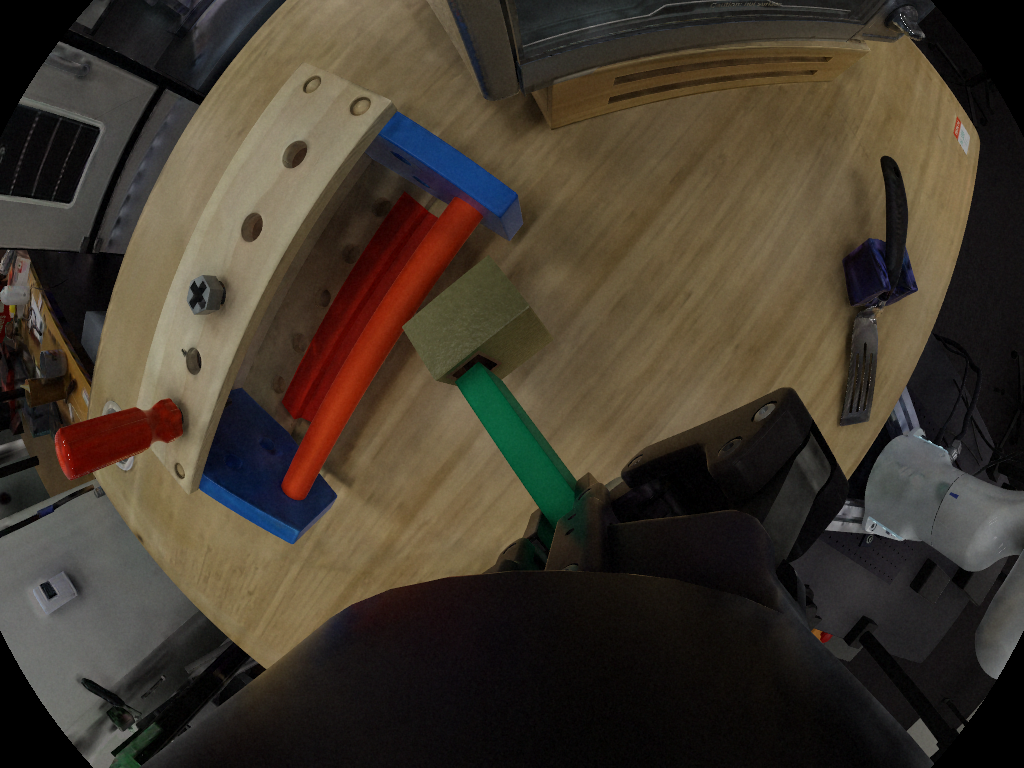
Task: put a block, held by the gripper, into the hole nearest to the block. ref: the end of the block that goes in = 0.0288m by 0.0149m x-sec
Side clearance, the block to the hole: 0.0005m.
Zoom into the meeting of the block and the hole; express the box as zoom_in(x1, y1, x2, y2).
zoom_in(360, 290, 600, 530)
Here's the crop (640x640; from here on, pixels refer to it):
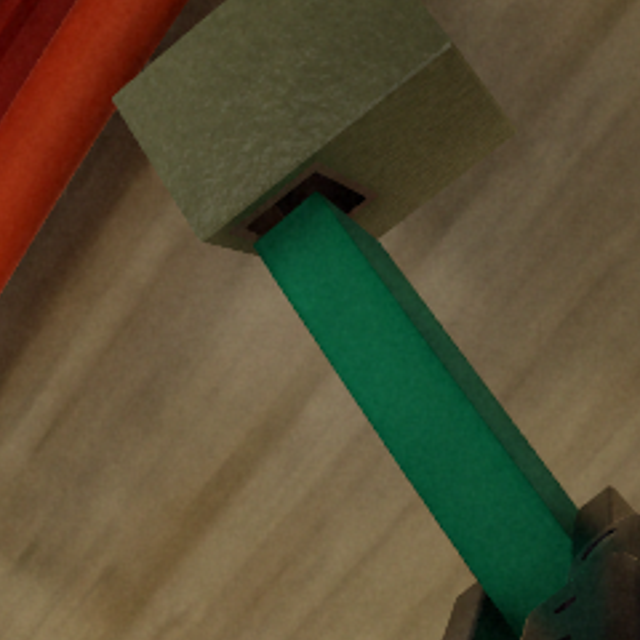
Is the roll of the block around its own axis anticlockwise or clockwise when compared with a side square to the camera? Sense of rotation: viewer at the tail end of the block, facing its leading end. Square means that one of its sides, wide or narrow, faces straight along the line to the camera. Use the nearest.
anticlockwise
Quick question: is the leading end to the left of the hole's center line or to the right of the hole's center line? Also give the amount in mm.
left, 1.6 mm
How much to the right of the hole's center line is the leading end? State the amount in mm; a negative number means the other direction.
-1.6
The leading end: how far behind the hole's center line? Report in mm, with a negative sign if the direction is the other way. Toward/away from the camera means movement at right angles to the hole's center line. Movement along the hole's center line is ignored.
4.9
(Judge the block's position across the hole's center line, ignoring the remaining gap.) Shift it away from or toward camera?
Toward
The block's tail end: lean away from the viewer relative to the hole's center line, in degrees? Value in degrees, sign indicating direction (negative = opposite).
-14
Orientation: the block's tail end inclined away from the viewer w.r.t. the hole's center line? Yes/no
no
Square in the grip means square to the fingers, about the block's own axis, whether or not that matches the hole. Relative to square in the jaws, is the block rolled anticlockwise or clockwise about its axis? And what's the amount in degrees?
clockwise, 1 degree
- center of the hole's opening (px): [309, 212]
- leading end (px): [319, 242]
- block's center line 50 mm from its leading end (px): [472, 460]
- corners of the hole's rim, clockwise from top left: [242, 229], [315, 171], [367, 198], [304, 247]
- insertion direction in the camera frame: [-0.56, -0.79, 0.23]
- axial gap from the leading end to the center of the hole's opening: 4.2 mm
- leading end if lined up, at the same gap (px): [322, 231]
